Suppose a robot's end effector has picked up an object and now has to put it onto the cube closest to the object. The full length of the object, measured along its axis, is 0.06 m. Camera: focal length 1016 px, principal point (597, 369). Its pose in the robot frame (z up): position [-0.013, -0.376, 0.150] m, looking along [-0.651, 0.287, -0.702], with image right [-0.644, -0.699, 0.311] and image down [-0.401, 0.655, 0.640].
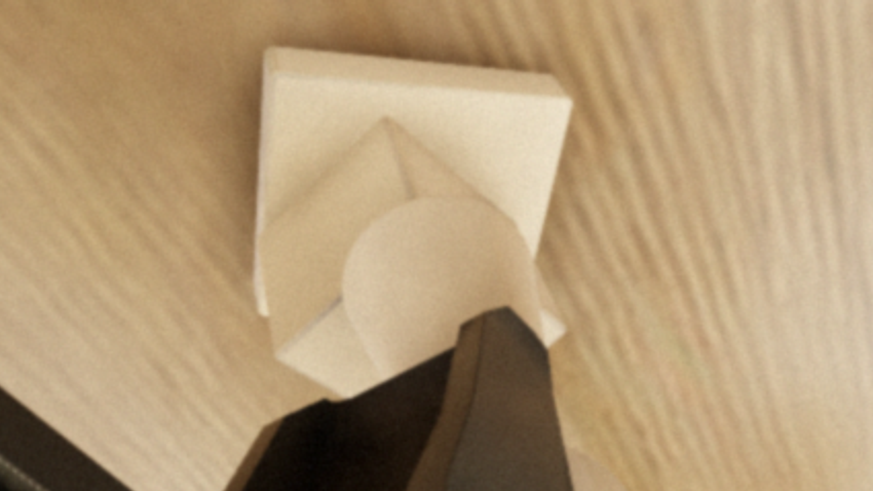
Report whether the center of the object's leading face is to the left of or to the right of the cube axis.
Right
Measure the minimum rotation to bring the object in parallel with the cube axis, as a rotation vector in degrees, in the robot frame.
[-3, -6, 0]
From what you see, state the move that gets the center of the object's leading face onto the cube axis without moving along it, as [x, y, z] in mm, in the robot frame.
[-10.2, 12.1, 0.0]
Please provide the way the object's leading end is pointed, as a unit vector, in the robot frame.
[-0.10, 0.06, -0.99]
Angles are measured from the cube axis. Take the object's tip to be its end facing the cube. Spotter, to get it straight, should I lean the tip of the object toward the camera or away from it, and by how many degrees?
Toward the camera, 7°
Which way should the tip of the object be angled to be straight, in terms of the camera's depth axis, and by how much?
Toward the camera, 7°
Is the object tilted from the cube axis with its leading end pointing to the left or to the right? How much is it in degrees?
Right, 1 degree
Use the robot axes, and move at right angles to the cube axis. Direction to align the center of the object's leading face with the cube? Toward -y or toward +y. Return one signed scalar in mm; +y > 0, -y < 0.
12.1
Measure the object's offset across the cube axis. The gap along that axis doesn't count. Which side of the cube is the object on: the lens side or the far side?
the lens side
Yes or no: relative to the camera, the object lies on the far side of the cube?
No
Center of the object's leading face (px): (439, 281)
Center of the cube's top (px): (428, 345)
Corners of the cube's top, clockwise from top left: (270, 360), (424, 217), (570, 332), (431, 451)
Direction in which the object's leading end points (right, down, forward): [-0.28, -0.55, 0.78]
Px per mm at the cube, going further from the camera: 5.4
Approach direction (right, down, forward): [-0.31, -0.64, 0.70]
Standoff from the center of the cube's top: 6.6 mm
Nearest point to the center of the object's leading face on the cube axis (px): (437, 375)
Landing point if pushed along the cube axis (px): (429, 252)
